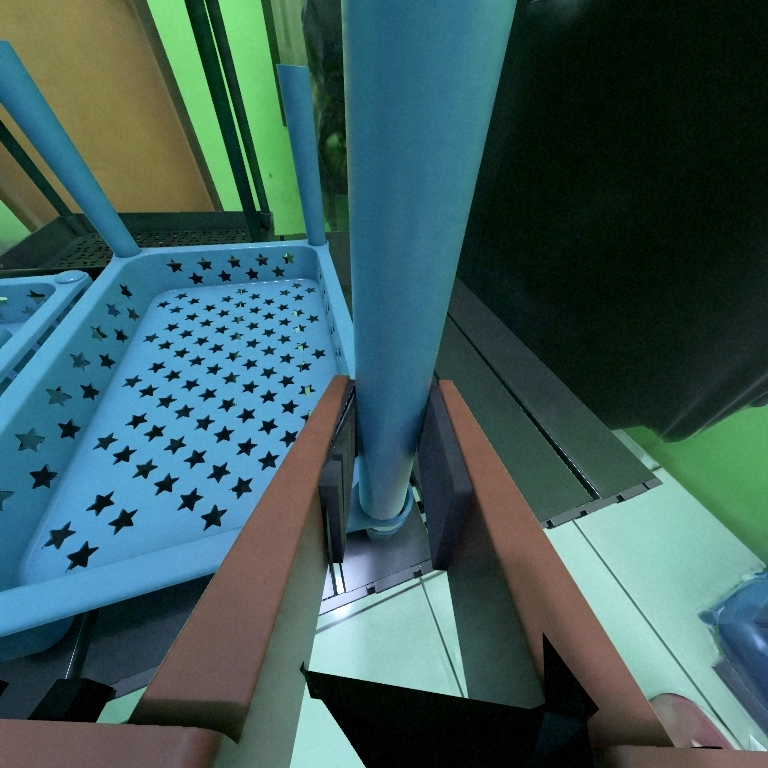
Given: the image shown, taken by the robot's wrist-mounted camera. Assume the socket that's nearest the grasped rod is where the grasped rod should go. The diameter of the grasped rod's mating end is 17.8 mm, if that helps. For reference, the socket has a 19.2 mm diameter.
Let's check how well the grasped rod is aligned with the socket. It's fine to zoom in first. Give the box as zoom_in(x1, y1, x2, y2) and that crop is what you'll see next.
zoom_in(300, 390, 500, 590)
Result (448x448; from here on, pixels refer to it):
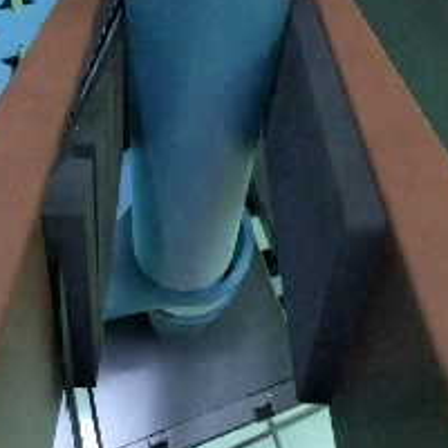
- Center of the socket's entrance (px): (192, 232)
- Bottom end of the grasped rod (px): (183, 242)
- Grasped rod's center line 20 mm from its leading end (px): (189, 174)
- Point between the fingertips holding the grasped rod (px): (202, 61)
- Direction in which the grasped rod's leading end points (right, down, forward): [-0.05, 0.80, 0.60]
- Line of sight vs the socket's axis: 17°
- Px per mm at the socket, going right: 5.3
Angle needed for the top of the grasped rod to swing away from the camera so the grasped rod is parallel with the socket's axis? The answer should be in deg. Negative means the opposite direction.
-13
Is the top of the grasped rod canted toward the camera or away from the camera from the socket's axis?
Away
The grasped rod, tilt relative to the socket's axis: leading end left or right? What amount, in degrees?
2° right
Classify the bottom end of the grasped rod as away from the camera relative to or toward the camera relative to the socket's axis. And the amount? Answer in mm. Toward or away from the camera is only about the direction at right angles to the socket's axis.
3.9 mm toward
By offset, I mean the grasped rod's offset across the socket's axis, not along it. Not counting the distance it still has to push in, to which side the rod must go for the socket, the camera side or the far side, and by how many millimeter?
To the far side, 3.9 mm.
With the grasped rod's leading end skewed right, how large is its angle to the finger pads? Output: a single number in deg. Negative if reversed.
-1
